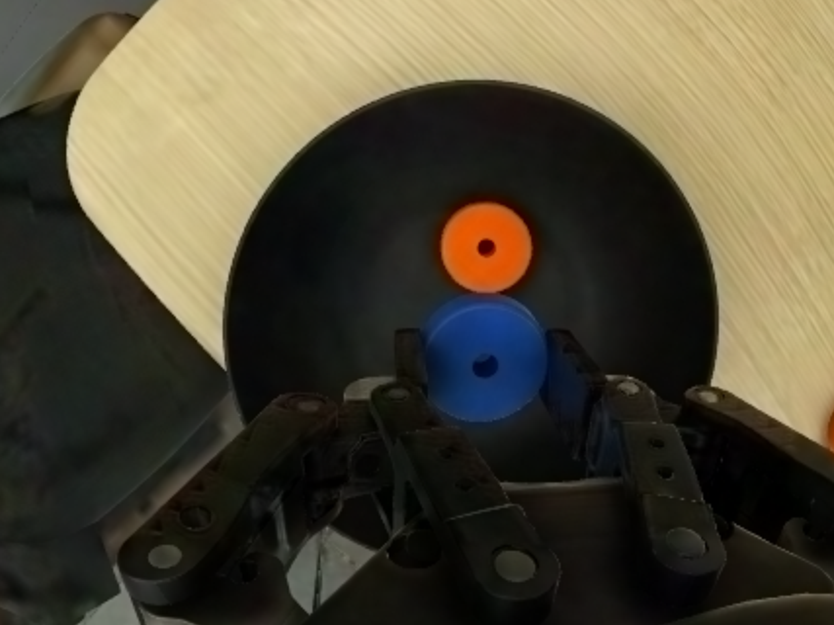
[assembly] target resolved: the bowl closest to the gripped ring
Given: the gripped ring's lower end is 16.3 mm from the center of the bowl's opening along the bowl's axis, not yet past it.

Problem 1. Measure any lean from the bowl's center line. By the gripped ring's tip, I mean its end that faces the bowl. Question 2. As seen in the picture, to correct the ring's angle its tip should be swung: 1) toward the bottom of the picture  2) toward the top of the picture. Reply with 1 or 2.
1
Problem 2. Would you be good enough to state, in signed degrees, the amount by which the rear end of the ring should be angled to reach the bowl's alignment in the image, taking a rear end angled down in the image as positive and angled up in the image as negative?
-12°
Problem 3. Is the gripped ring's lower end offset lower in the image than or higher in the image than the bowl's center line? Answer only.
higher
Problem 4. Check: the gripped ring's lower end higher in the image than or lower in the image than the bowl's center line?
higher
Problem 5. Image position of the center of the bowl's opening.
(477, 344)
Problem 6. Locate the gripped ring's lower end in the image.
(479, 350)
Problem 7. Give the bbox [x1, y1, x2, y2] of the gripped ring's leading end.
[416, 290, 540, 405]
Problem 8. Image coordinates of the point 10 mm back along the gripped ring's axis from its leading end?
(485, 365)
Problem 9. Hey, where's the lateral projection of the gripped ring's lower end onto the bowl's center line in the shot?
(482, 355)
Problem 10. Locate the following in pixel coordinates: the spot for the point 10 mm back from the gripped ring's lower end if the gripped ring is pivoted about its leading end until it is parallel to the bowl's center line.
(482, 358)
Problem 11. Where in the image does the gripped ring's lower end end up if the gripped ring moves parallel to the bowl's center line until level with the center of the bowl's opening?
(475, 339)
